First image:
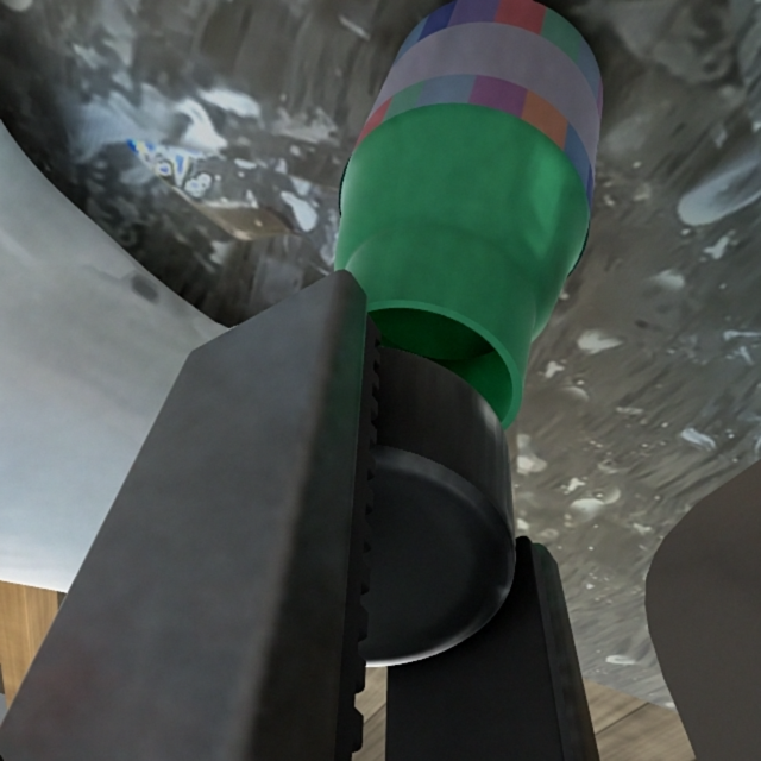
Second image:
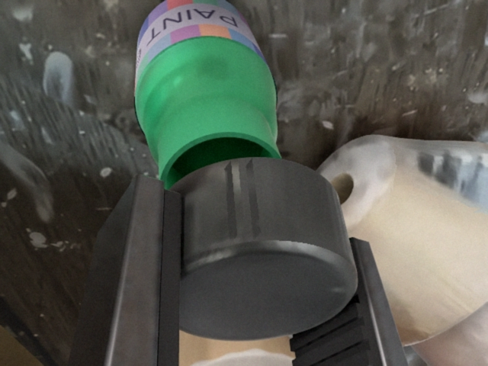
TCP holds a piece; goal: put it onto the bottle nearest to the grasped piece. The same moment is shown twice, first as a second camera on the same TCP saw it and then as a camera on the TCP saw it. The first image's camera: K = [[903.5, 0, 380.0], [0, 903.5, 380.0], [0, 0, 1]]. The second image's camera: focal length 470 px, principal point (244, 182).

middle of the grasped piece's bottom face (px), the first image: (362, 463)
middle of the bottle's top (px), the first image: (415, 383)
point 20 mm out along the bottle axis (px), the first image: (381, 502)
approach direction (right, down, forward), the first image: [0.22, -0.69, 0.69]
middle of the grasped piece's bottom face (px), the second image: (248, 219)
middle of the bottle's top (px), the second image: (224, 187)
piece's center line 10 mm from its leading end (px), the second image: (252, 264)
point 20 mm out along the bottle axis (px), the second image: (237, 252)
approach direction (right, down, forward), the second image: [-0.16, -0.60, 0.78]
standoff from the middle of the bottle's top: 14.1 mm
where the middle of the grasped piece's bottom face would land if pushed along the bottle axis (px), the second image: (237, 176)
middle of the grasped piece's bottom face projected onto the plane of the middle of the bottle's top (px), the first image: (387, 382)
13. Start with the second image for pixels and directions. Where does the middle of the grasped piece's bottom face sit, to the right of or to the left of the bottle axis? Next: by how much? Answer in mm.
right, 3.3 mm
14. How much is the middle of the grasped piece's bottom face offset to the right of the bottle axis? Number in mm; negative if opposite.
+3.3
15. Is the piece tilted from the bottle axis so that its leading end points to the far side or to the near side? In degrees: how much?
near side, 11°
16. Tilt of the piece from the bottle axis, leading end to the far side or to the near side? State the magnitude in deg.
near side, 11°
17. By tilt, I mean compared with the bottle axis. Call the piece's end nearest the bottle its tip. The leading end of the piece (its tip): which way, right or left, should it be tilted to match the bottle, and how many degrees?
Left, 6°
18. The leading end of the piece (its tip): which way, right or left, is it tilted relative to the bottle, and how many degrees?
Right, 6°
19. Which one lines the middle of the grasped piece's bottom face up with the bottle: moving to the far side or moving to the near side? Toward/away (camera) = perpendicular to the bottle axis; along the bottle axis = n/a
far side
